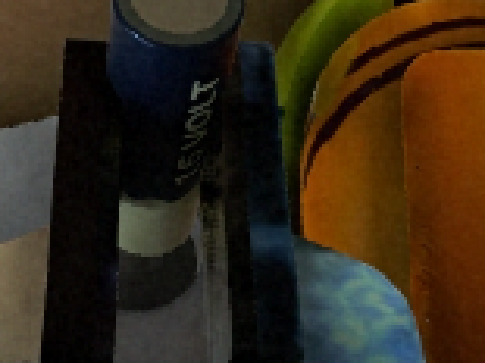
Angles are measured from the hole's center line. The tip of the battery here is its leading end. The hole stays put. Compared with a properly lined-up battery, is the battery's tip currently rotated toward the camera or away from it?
The tip is rotated 9° toward the camera.
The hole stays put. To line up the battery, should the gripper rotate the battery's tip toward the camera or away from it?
Rotate the tip 9° away from the camera.
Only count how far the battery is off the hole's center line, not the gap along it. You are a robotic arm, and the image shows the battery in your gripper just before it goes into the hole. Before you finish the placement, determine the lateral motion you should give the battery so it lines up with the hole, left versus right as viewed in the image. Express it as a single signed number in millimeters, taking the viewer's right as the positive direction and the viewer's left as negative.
-0.8 mm
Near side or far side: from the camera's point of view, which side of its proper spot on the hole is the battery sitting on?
Far side
